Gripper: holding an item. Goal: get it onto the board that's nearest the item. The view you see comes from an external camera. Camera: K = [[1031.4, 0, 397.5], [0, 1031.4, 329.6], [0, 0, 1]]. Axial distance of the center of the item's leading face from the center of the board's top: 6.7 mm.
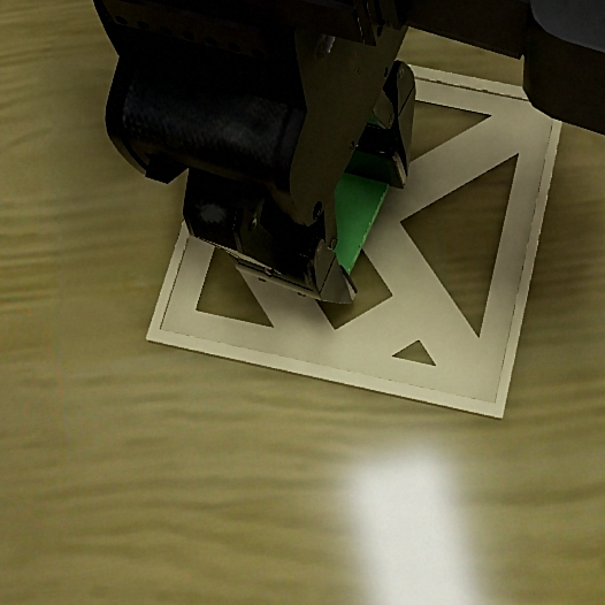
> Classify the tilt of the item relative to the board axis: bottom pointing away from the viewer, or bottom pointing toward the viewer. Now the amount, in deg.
7° toward
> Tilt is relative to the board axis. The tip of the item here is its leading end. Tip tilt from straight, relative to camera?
7° toward the camera.
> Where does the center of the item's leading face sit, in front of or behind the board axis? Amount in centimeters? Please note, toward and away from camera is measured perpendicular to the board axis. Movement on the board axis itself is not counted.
0.25 cm in front
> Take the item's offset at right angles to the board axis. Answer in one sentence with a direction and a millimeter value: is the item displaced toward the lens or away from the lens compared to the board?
It is displaced 2.5 mm toward the lens.
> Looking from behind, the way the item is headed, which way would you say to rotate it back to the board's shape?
Counterclockwise.
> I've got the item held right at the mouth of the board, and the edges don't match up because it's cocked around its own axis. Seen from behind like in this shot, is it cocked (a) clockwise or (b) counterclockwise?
a
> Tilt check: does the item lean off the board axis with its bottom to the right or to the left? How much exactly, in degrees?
9° right
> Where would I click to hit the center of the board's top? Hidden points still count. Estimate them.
(364, 214)
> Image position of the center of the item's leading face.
(315, 220)
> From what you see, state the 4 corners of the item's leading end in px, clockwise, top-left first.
(287, 158), (389, 185), (344, 286), (240, 254)
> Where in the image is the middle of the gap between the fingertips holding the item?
(347, 230)
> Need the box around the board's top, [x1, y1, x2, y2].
[159, 45, 556, 404]
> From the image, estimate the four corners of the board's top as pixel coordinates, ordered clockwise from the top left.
(249, 45), (556, 106), (494, 404), (159, 330)
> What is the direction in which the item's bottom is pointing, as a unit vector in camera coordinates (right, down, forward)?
[0.18, 0.38, 0.91]
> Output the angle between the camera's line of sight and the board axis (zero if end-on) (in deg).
24
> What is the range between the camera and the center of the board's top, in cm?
39.0 cm
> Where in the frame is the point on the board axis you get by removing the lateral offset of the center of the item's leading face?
(364, 207)
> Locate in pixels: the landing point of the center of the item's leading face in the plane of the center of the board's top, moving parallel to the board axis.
(316, 227)
